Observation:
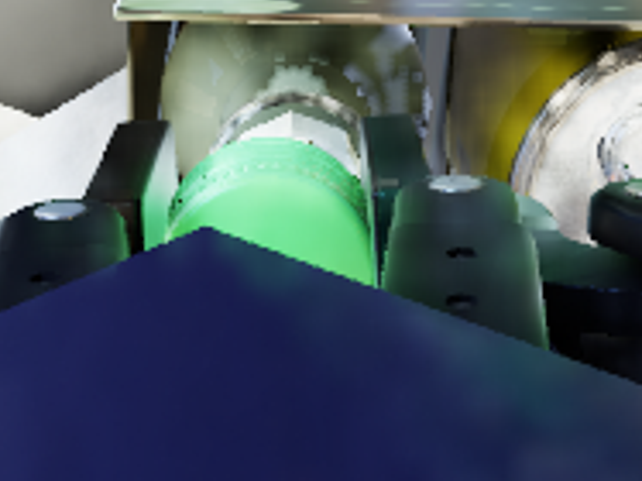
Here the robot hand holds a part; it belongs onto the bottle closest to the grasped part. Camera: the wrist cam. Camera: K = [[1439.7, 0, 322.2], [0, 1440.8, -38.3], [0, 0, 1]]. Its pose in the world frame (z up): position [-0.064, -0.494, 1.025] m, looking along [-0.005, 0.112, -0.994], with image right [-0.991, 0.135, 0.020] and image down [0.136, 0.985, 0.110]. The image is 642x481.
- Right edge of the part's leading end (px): (375, 239)
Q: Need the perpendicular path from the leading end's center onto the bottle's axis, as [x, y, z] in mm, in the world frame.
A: [-2.9, 0.8, 0.0]
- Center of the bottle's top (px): (295, 210)
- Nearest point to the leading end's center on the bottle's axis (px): (295, 239)
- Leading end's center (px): (270, 237)
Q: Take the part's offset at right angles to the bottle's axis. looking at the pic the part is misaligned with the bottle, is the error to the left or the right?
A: to the left
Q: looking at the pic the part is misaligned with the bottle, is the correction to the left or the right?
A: to the right
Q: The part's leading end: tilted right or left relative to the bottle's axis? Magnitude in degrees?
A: 0°
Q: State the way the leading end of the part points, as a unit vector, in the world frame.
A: [0.01, 0.00, -1.00]
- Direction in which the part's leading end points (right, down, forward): [-0.03, -0.11, 0.99]
